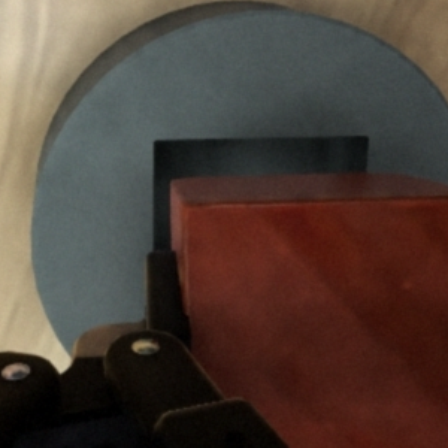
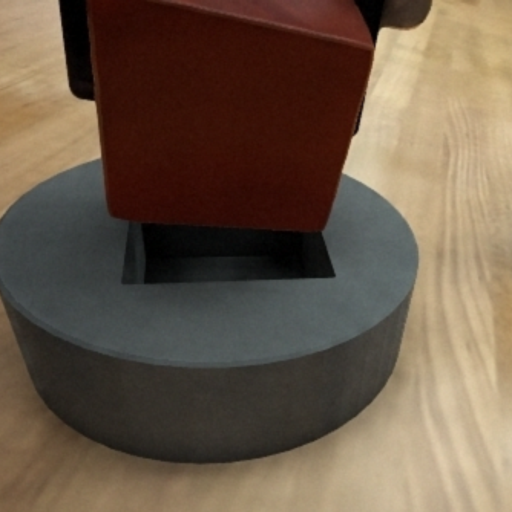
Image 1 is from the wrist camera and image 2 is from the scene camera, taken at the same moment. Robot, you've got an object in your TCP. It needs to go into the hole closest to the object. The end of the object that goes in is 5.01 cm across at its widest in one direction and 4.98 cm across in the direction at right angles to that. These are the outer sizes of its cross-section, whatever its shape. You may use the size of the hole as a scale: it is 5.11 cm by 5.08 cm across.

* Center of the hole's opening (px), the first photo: (258, 241)
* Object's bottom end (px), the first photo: (283, 285)
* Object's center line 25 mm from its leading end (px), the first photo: (305, 313)
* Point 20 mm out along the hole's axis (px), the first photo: (279, 273)
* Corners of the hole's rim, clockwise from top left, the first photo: (153, 140), (369, 134), (354, 333), (152, 341)
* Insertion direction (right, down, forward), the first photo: [-0.05, -0.27, 0.96]
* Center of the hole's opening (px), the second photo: (229, 226)
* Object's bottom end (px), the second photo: (218, 165)
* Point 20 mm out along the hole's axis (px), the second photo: (227, 160)
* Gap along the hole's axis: 16.4 mm
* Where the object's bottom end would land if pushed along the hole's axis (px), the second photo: (220, 218)
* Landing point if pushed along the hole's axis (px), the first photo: (265, 258)

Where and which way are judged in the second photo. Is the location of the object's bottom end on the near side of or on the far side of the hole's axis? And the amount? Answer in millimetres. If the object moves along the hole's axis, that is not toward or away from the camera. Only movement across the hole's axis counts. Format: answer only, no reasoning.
4.4 mm to the far side

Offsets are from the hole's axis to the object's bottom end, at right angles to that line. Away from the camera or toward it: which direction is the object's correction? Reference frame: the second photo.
Toward the camera.

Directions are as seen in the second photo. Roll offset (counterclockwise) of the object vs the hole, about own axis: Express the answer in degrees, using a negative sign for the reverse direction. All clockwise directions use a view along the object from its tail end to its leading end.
+1

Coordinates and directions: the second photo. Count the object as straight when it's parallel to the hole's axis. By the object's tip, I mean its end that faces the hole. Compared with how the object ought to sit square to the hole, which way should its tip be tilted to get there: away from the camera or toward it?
Toward it

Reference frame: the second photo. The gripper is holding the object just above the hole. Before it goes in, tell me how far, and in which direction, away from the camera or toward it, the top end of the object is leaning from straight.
11 degrees, toward the camera

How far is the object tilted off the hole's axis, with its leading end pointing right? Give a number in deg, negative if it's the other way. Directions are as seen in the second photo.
-6

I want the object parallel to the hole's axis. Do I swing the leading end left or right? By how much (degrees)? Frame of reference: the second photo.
6 deg right

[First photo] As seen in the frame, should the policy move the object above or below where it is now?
Above

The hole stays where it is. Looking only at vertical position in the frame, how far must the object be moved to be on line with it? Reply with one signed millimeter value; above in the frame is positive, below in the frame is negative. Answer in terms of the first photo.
+4.5 mm
